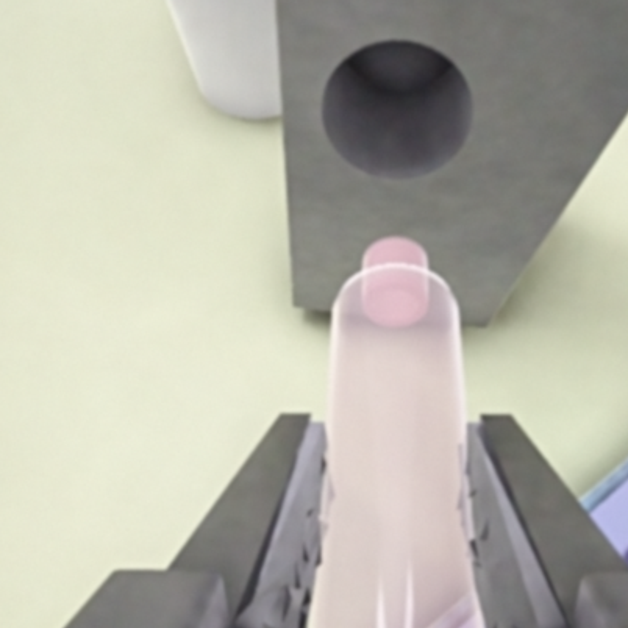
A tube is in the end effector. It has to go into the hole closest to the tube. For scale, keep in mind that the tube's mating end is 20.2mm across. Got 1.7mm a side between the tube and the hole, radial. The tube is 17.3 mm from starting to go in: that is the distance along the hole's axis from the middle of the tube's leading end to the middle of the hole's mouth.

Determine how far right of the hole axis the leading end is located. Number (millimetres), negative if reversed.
+0.6
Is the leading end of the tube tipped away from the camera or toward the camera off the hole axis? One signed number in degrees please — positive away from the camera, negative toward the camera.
+8
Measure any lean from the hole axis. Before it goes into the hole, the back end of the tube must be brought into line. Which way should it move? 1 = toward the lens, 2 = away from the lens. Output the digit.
2
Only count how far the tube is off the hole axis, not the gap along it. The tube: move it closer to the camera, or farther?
Closer
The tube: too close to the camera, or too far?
Too far
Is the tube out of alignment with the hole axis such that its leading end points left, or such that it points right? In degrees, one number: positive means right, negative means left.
-2
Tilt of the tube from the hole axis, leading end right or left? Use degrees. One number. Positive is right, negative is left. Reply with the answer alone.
-2
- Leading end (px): [395, 261]
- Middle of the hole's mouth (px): [396, 119]
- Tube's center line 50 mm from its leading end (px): [396, 553]
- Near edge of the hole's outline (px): [399, 39]
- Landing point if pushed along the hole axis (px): [398, 179]
